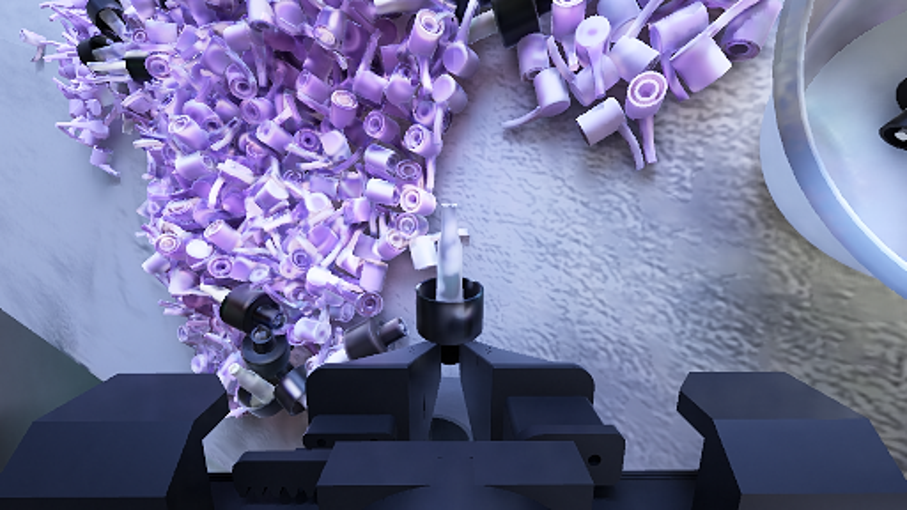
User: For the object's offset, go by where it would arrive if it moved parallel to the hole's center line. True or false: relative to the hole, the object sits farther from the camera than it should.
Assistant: True
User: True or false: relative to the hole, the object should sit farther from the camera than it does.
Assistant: False
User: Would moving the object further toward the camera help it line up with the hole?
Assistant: Yes
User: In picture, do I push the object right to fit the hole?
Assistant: No
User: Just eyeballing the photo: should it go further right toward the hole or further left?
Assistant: It should go further left.
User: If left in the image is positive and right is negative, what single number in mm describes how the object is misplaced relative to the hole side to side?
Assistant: -4 mm
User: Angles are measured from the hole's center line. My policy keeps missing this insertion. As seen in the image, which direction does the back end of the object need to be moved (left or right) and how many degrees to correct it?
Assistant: Right, 6 degrees
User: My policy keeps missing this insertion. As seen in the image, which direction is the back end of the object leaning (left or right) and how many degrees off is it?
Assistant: Left, 6 degrees
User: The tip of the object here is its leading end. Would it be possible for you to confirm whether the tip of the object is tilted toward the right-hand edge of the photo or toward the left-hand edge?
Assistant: It is tilted toward the right-hand edge.
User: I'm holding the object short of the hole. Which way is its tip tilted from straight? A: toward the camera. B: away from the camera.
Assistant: B
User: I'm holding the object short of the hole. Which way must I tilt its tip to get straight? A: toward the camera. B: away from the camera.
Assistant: A
